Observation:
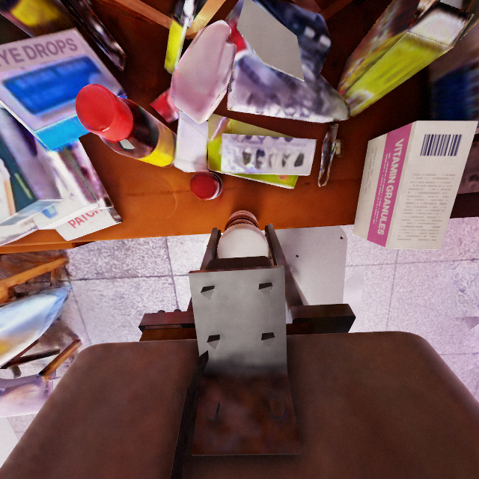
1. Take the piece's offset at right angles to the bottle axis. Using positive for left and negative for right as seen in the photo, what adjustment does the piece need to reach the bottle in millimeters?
+1.6 mm

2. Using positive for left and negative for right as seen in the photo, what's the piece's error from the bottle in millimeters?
-1.6 mm
